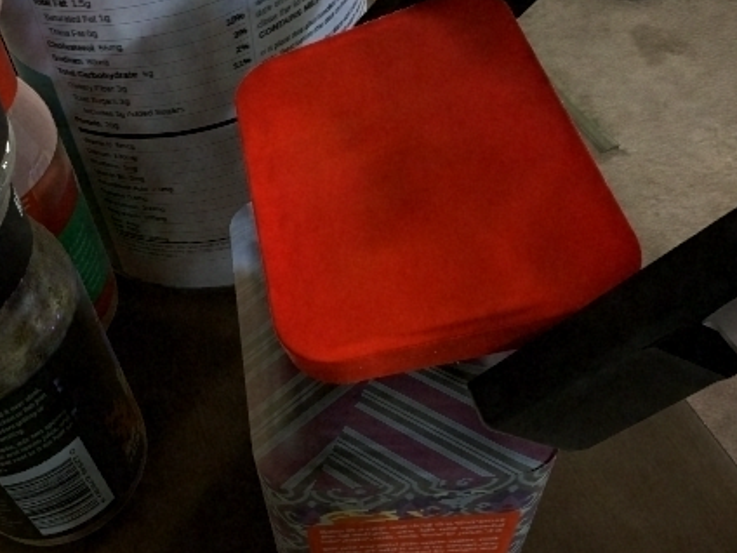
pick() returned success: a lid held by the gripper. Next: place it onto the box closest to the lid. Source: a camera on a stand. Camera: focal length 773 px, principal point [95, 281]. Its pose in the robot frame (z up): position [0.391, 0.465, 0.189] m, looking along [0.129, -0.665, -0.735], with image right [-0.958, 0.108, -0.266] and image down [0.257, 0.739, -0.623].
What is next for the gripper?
Swing the lid's upper end 9 deg to the right and 6 deg further from the camera, pivoting on its lower end. Move the lid 5.0 mm to the left and 7.6 mm nearer to the camera. Then guide it straight on.

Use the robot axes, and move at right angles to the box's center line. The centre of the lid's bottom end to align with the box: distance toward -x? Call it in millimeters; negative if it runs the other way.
-7.3

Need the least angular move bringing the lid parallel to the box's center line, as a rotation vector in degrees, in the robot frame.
[2, -10, 0]

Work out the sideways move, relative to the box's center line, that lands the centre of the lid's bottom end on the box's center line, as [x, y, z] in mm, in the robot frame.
[7.3, 5.4, 0.0]

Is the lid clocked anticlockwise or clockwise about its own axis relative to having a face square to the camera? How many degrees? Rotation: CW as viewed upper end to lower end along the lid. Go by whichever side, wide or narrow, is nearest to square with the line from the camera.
Anticlockwise, 4 deg

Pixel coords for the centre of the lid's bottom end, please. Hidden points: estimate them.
[404, 184]

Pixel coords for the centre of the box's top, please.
[369, 312]

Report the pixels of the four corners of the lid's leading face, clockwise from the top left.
[240, 98], [494, 9], [659, 319], [295, 397]

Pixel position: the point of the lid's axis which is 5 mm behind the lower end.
[399, 163]

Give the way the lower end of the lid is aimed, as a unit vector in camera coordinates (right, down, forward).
[0.43, 0.54, 0.73]

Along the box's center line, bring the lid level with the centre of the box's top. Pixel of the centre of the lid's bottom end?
[400, 277]
